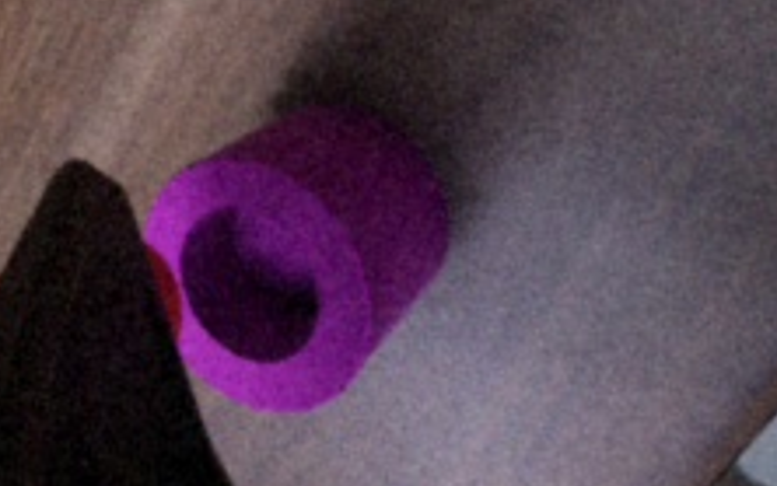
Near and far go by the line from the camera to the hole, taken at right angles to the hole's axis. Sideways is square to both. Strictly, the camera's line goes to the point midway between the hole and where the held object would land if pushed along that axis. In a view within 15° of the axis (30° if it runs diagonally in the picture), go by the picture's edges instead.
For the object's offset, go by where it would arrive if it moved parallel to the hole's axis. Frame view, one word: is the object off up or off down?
up
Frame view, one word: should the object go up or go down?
down
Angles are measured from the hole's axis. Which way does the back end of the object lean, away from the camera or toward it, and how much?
Toward the camera, 18.2 degrees.
